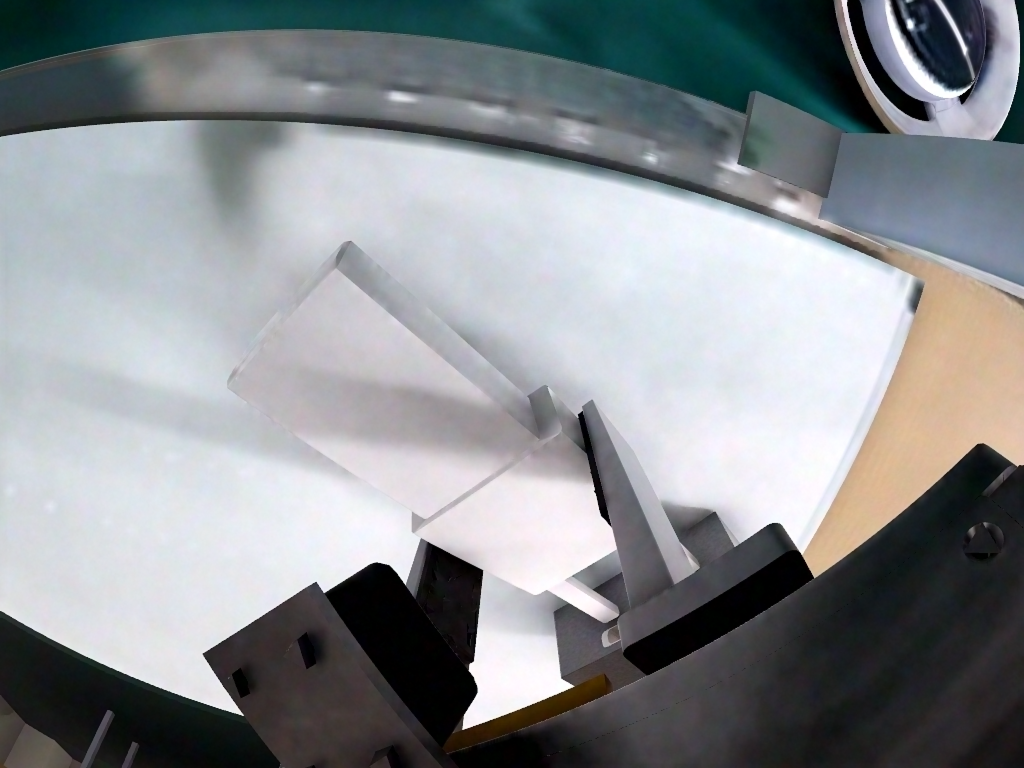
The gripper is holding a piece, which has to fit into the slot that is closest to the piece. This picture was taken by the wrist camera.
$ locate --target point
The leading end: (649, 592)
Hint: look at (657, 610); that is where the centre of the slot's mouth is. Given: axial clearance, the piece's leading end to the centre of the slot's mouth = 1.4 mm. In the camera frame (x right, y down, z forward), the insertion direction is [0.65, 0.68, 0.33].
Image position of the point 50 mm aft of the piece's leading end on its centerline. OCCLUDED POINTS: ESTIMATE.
(586, 548)
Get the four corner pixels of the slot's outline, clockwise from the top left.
(606, 631), (706, 572), (712, 585), (609, 644)
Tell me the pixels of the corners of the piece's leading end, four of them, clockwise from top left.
(600, 613), (695, 556), (701, 567), (604, 624)
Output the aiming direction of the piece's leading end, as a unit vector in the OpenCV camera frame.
[0.63, 0.59, 0.50]
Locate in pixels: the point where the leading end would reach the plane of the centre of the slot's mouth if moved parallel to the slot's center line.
(651, 593)
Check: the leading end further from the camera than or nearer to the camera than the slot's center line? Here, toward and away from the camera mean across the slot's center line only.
Further
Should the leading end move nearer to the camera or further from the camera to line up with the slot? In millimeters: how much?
Nearer, 9 mm
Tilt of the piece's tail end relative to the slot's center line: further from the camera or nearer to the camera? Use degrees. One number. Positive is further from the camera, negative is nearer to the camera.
-10
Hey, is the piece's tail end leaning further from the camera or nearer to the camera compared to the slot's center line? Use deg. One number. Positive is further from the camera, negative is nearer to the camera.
-10
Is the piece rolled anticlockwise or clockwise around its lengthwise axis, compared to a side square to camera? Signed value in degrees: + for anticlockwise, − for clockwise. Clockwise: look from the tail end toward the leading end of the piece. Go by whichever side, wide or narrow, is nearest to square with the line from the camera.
-28
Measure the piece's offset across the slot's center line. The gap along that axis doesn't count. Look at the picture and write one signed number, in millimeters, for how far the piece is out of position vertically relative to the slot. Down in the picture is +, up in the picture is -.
-3 mm
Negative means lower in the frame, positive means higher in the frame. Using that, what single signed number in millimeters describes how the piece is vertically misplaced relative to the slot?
+3 mm
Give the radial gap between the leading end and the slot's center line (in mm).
10 mm
